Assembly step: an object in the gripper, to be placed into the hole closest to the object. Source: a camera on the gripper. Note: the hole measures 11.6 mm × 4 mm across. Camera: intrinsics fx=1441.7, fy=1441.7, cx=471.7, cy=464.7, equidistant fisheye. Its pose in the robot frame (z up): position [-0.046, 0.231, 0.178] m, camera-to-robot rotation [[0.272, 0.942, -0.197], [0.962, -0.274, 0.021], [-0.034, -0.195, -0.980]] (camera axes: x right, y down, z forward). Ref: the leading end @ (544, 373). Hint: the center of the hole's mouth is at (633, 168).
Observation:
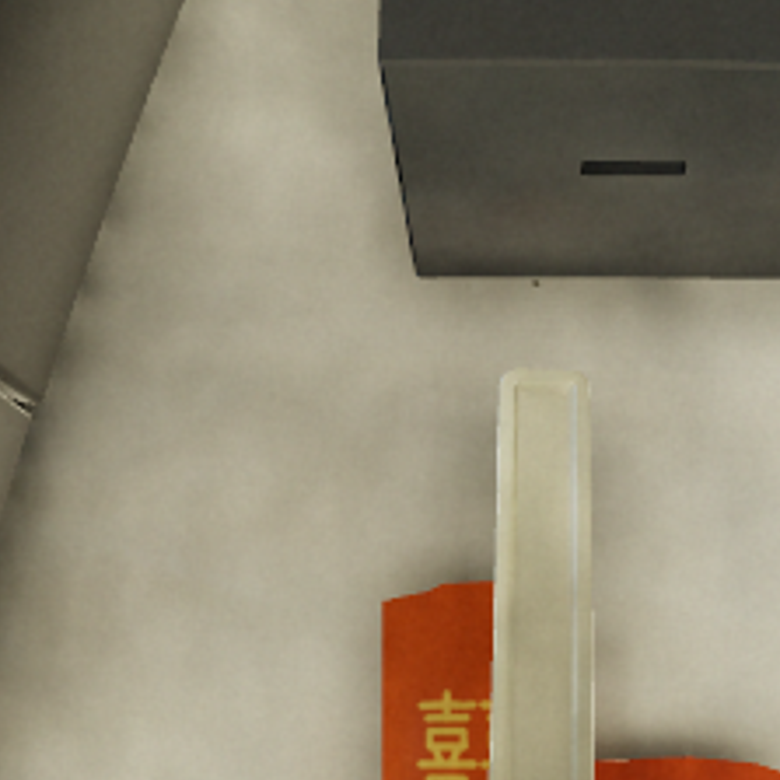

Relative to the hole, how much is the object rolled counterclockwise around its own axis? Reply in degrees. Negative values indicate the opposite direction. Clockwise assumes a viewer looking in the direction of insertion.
-1
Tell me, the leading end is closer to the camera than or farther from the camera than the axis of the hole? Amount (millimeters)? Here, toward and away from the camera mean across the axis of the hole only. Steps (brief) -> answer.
Leading end at (544, 373), hole at (633, 168)
Gap along the axis ≈ 22.5 mm
Pushed straight in, it lands at (542, 176)
Its miss has a component of 6.4 px farther from the camera
Scale that way ≈ 3.51 px/mm
Offset = 6.4 / 3.51 = 1.8 mm
Final answer: 1.8 mm farther
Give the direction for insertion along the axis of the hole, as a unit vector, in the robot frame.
[-0.96, 0.27, 0.00]
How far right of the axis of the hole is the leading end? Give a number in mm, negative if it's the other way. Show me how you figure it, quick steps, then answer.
Leading end at (544, 373), hole at (633, 168)
Gap along the axis ≈ 22.5 mm
Pushed straight in, it lands at (542, 176)
Its miss has a component of 91.4 px left
Scale that way ≈ 9.1 px/mm
Offset = 91.4 / 9.1 = 10.0 mm
Final answer: -10.0
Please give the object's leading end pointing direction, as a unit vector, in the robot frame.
[-0.96, 0.29, -0.02]
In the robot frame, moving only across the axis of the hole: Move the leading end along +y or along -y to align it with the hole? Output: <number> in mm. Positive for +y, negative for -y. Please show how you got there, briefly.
Move right ≈ 10.1 mm, along [0.27, 0.96, 0.05]
Move farther from the camera ≈ -1.8 mm, along [0.01, 0.05, -1.00]
y: 10.1 × 0.96 + -1.8 × 0.05 = 9.6 mm
Final answer: 9.6
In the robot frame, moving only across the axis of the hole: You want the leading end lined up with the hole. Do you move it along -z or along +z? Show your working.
Move right ≈ 10.1 mm, along [0.27, 0.96, 0.05]
Move farther from the camera ≈ -1.8 mm, along [0.01, 0.05, -1.00]
z: 10.1 × 0.05 + -1.8 × -1.0 = 2.3 mm
Final answer: +z
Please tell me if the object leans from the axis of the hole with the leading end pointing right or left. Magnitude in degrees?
1° right
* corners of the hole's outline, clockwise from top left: (581, 160), (687, 161), (683, 176), (579, 175)
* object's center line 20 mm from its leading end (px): (543, 559)
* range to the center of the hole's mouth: 15.9 cm
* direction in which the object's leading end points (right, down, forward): [0.02, -0.98, 0.22]
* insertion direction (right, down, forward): [0.00, -0.98, 0.20]
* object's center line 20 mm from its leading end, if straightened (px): (546, 560)
